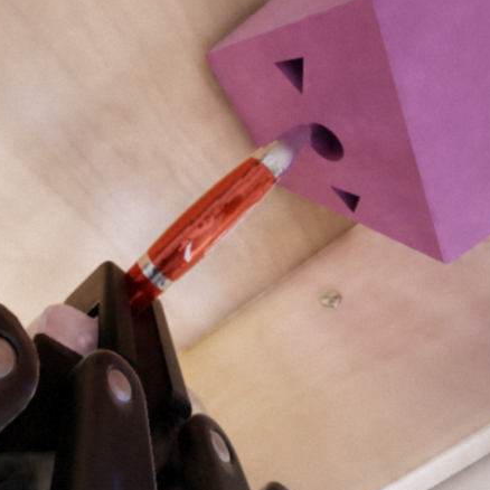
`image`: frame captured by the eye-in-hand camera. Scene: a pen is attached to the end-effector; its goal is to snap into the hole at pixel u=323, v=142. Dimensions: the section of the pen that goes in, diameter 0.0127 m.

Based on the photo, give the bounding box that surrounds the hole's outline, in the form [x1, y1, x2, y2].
[304, 122, 343, 161]

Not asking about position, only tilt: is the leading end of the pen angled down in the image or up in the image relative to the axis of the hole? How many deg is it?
5.9° up

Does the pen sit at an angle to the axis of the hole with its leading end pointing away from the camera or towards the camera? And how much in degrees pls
2.7° towards

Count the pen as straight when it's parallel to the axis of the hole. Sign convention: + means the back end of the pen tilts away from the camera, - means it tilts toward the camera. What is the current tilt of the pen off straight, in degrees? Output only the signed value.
+2.7

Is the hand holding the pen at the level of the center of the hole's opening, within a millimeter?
no

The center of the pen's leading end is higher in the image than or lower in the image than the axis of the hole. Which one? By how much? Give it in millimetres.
5.7 mm higher

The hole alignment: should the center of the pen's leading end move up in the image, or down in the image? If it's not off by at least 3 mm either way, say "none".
down

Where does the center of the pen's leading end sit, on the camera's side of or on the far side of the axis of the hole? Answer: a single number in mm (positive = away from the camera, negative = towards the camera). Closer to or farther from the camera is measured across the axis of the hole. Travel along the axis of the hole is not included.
-8.5

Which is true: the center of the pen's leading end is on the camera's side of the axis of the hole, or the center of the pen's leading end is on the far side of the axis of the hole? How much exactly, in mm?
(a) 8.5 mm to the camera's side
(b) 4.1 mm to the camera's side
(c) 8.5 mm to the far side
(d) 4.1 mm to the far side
a

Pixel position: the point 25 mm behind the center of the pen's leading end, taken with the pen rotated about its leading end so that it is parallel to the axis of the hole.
[228, 188]

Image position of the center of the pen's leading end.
[306, 128]

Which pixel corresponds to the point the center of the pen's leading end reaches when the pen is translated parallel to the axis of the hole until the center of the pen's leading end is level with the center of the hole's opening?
[322, 116]
